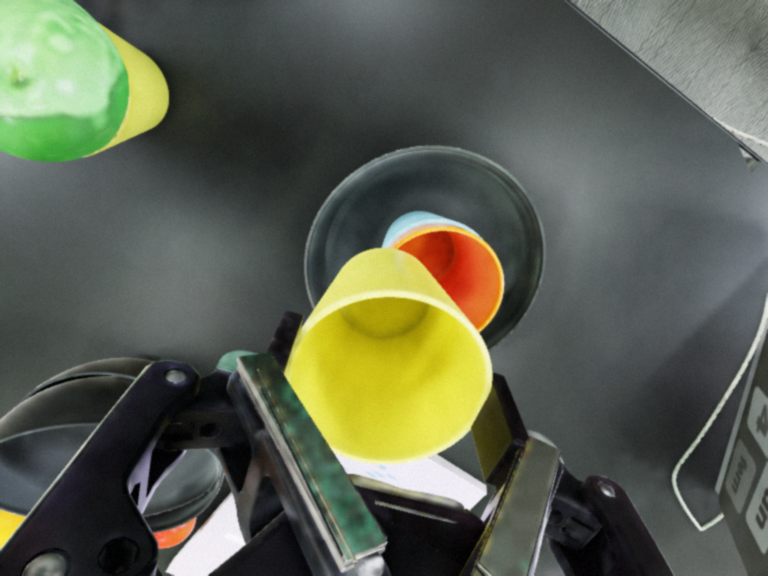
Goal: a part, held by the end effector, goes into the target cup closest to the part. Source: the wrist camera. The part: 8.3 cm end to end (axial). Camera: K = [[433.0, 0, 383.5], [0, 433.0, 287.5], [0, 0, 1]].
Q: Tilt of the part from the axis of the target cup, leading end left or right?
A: right

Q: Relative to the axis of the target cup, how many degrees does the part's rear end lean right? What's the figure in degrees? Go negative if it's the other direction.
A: -2.5

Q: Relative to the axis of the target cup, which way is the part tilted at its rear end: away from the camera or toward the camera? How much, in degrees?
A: 1.3° away

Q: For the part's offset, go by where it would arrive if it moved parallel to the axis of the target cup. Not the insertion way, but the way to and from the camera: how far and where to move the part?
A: 16 mm farther from the camera
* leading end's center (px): [383, 294]
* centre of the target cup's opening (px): [439, 291]
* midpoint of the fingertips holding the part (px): [389, 350]
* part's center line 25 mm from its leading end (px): [384, 315]
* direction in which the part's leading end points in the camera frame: [-0.02, -0.40, 0.92]
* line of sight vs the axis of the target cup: 24.2°
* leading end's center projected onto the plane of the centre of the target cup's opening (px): [382, 282]
